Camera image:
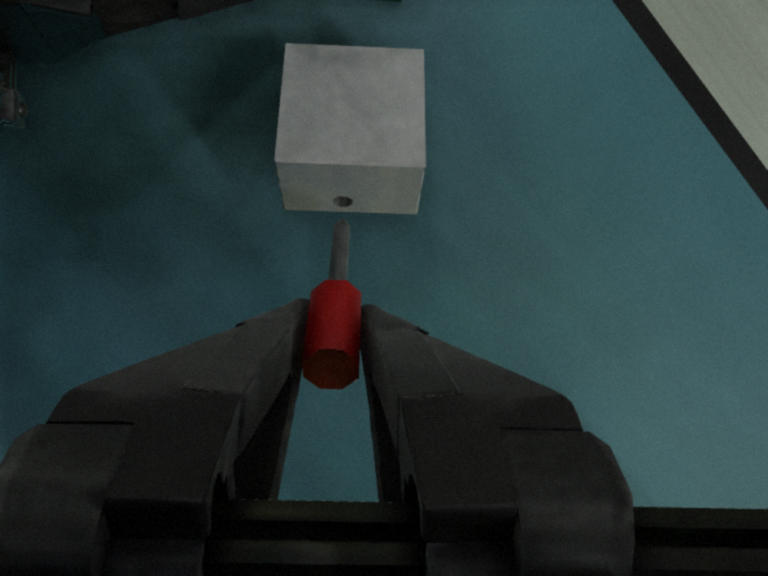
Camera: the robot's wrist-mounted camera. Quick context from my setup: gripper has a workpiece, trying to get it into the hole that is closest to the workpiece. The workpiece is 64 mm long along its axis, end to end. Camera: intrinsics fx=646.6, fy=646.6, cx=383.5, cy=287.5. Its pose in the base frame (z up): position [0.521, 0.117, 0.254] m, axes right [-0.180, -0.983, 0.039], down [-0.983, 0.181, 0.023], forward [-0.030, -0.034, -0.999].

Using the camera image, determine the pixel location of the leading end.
(342, 222)

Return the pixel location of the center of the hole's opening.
(342, 201)

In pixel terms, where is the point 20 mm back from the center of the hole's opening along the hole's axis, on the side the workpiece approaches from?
(340, 257)

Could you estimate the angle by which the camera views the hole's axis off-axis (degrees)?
59 degrees

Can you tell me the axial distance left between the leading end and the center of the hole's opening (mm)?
11.4 mm

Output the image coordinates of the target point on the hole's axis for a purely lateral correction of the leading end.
(341, 232)

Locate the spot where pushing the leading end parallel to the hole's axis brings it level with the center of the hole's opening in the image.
(343, 190)

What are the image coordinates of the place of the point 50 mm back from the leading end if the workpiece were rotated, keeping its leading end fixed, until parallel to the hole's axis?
(335, 380)

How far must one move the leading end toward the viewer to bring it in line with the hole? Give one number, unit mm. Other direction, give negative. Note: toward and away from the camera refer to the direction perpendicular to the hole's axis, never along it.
-6.9

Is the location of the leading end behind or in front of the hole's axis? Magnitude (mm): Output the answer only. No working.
in front, 6.9 mm

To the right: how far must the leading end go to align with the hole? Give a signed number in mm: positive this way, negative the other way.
-0.2

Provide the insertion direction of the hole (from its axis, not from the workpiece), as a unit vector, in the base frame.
[0.89, -0.19, -0.42]

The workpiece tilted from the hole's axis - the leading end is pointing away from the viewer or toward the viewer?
away

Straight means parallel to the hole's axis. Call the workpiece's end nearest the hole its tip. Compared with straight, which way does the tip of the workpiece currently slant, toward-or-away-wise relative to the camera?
Away from the camera

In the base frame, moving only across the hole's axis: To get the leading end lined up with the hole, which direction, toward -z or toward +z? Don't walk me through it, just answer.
-z

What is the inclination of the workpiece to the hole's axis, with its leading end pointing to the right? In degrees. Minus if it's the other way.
1
